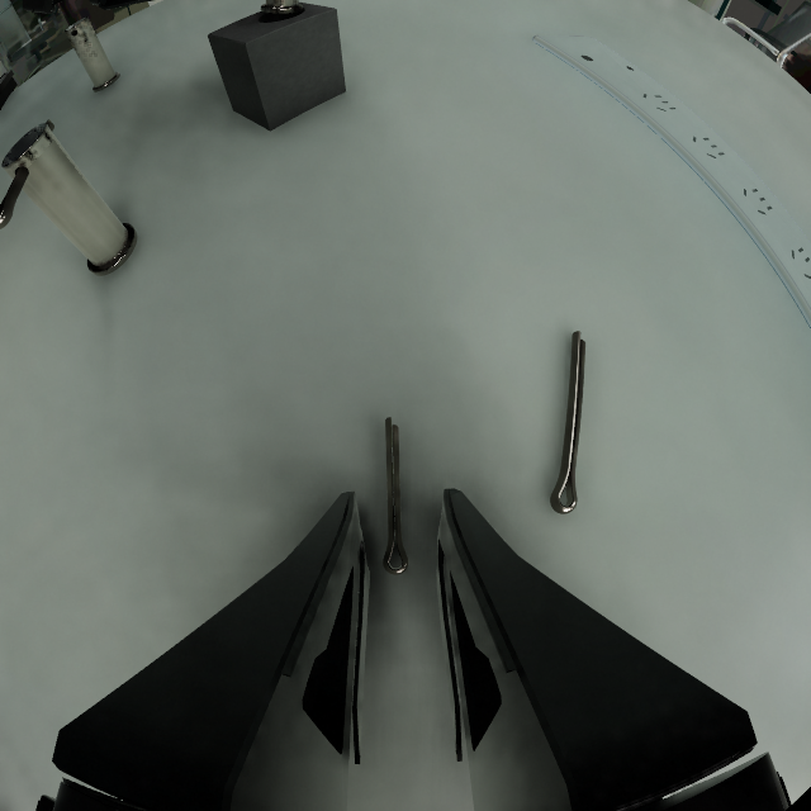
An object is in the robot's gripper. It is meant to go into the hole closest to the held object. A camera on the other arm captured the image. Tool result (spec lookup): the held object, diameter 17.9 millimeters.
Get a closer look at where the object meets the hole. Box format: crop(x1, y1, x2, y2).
crop(230, 0, 360, 130)
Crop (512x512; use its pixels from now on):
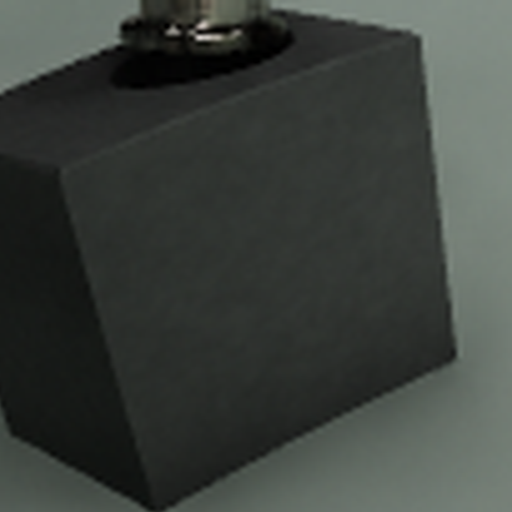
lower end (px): [200, 40]
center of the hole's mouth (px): [201, 56]
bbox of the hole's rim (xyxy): [108, 27, 294, 89]
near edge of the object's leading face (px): [204, 55]
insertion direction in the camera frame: [0.00, 0.28, 0.96]
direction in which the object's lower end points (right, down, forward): [-0.23, 0.40, 0.89]
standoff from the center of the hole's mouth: 2.8 mm
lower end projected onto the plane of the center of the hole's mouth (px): [204, 60]
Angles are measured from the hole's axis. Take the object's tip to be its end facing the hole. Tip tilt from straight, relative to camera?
4° toward the camera.
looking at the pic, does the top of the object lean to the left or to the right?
right
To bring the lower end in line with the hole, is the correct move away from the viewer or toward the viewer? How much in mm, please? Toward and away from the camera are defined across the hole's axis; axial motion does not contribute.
Hard to tell from this view: probably between 0.0 mm and 11.0 mm away. A closer look or another angle would help.
